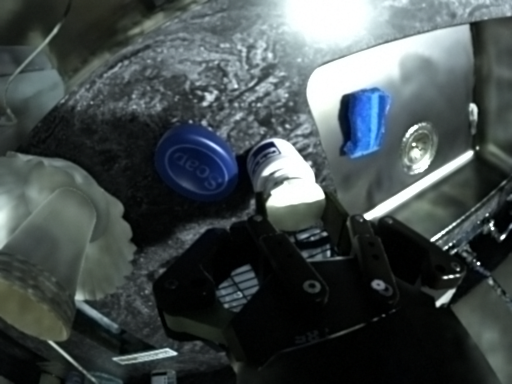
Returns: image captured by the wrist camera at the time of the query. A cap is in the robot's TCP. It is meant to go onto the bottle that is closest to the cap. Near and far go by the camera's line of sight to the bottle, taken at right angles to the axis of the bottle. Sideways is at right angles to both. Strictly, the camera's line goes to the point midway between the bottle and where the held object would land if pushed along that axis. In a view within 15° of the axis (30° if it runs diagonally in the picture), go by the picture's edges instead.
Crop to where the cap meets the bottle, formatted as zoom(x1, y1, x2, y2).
zoom(240, 160, 340, 260)
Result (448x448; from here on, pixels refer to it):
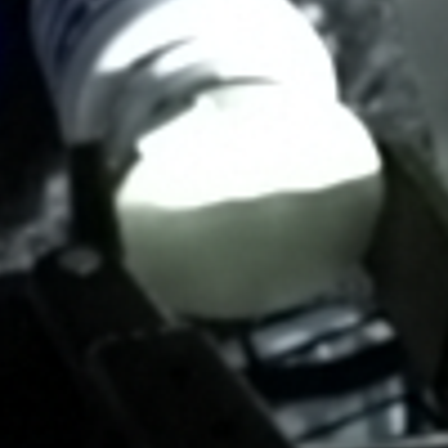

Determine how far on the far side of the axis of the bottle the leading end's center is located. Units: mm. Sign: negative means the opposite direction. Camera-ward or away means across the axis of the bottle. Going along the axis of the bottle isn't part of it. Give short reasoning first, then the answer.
Leading end at (241, 192), bottle at (230, 167)
Gap along the axis ≈ 7.9 mm
Pushed straight on, it lands at (226, 166)
Its miss has a component of 2.1 px closer to the camera
Scale that way ≈ 4.83 px/mm
Offset = 2.1 / 4.83 = 0.4 mm
Answer: -0.4

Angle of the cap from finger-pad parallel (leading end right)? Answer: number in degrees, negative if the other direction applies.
0

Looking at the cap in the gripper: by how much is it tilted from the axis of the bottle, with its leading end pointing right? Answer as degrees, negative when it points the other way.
11

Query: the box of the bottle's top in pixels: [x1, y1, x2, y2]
[119, 66, 335, 257]

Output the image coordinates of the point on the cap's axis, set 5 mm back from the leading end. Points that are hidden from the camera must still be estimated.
(246, 214)

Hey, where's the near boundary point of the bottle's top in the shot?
(183, 82)

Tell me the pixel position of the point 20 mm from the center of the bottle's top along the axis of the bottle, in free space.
(269, 238)

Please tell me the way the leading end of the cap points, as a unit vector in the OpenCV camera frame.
[-0.03, -0.64, 0.77]

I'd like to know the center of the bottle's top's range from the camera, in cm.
18.2 cm
